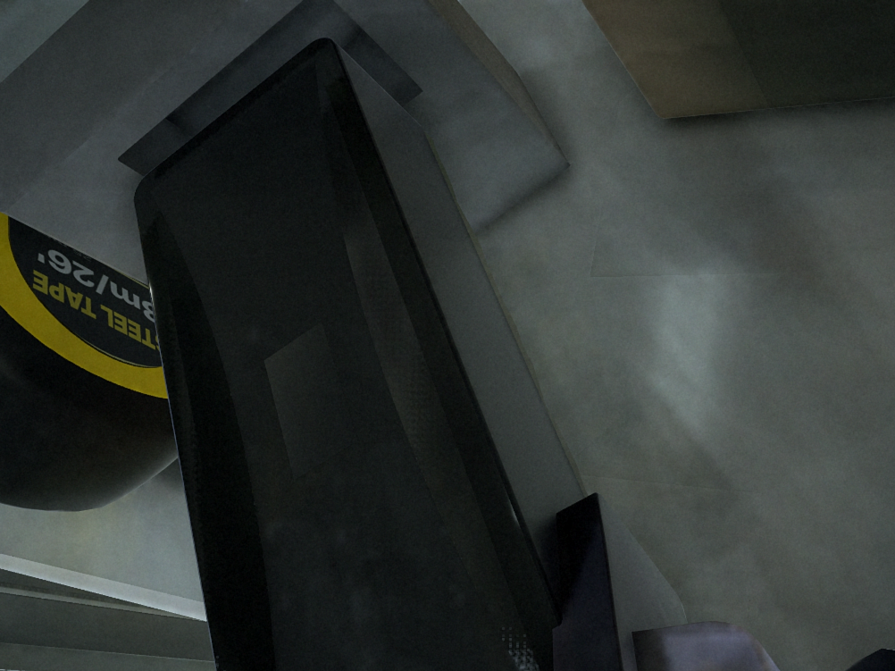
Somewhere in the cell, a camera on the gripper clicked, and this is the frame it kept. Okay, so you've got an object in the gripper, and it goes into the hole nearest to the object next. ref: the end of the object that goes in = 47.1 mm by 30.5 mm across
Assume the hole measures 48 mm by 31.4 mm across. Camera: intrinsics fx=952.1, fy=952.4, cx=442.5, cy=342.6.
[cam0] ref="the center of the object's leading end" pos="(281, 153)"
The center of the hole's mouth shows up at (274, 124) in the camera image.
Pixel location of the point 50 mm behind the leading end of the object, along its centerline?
(347, 368)
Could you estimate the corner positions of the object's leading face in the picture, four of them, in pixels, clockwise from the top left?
(133, 182), (322, 29), (420, 126), (247, 254)
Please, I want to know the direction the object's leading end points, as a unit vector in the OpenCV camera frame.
[-0.30, -0.78, 0.55]
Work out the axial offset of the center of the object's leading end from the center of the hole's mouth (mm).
2 mm
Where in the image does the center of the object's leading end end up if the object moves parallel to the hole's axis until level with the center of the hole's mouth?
(278, 145)
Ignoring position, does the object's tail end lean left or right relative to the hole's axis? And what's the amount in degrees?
Left, 1 degree
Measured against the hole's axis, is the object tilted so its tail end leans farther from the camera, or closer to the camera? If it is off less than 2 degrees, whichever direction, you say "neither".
neither
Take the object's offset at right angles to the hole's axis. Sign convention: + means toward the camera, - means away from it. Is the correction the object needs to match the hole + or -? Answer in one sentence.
The correction is +.
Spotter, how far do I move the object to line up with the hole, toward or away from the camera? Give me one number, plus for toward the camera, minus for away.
+5 mm
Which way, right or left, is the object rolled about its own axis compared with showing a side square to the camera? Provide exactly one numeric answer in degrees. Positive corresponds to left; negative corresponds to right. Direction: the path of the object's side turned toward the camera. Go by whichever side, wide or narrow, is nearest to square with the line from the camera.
28
